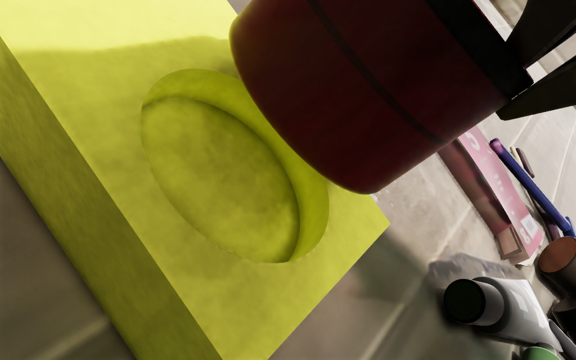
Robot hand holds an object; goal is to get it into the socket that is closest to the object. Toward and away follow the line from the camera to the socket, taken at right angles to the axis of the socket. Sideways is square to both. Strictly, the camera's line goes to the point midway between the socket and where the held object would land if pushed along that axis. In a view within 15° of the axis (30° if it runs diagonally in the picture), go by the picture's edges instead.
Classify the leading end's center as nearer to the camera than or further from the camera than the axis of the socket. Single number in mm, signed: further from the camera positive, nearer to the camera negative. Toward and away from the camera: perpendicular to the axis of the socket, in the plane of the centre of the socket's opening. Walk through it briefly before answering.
Leading end at [310, 104], socket at [246, 158]
Gap along the axis ≈ 20.6 mm
Pushed straight in, it lands at [269, 142]
Its miss has a component of 28.3 px further from the camera
Scale that way ≈ 1.91 px/mm
Offset = 28.3 / 1.91 = 14.8 mm
Answer: 14.8
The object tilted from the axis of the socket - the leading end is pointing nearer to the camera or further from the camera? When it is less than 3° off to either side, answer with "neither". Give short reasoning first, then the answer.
If it were straight, the object would be seen about 61° from end-on
It's seen about 70° from end-on
Its back end leans 70 - 61 = 9° further from the camera, so its leading end points nearer to the camera
Answer: Nearer
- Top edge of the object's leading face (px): [238, 19]
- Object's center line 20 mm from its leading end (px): [361, 61]
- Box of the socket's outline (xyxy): [140, 68, 329, 263]
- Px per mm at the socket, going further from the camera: 2.1
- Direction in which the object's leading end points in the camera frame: [-0.70, 0.55, 0.46]
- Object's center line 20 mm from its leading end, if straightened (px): [357, 61]
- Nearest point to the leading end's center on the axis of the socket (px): [288, 119]
